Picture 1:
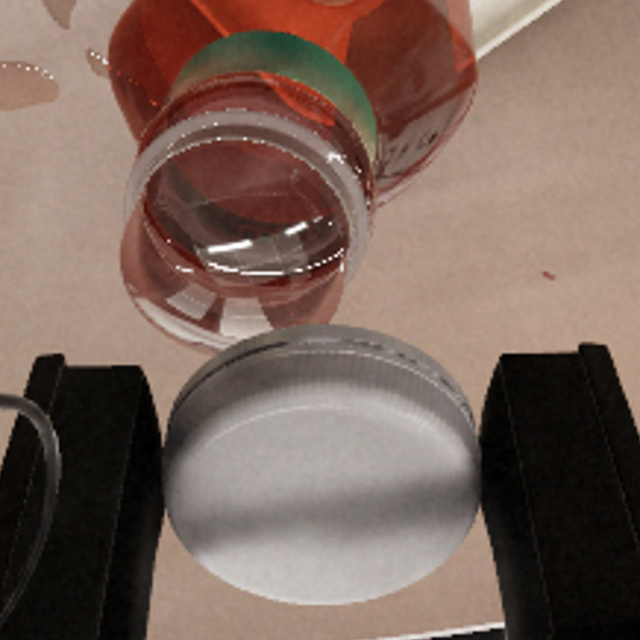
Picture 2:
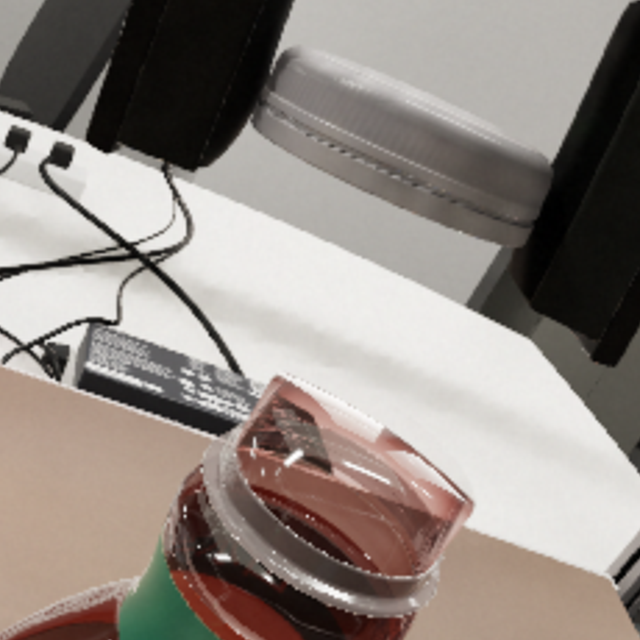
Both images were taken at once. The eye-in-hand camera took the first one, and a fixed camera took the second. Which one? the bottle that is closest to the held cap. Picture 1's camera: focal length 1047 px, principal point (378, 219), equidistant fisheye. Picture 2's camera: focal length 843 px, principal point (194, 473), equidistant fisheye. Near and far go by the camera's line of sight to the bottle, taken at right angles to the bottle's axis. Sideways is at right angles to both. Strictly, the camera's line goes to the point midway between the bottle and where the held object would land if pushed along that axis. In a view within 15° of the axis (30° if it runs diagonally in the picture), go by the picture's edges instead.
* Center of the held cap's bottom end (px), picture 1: (321, 447)
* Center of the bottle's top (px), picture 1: (230, 273)
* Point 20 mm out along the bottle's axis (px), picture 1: (208, 352)
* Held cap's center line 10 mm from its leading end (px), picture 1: (322, 502)
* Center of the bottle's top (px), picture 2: (375, 440)
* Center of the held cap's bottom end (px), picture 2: (389, 177)
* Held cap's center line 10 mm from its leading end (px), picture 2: (418, 110)
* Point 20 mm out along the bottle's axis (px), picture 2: (448, 327)
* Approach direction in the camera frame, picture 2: [-0.42, 0.75, 0.51]
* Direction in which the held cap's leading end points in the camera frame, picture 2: [-0.33, 0.79, 0.52]
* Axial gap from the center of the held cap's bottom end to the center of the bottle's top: 33.5 mm
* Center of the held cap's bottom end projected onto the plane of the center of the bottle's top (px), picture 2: (277, 376)
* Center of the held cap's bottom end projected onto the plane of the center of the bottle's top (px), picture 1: (338, 299)
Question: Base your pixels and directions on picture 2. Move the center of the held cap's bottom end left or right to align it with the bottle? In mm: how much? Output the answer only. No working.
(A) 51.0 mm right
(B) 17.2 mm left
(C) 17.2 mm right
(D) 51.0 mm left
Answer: C
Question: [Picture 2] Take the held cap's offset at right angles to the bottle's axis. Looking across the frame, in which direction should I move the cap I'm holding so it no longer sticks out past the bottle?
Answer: To the right.
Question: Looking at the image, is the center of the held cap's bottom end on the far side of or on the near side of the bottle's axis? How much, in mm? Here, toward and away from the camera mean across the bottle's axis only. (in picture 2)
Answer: Far side, 1.1 mm
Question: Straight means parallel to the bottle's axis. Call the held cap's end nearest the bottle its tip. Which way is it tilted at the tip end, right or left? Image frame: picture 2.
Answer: right
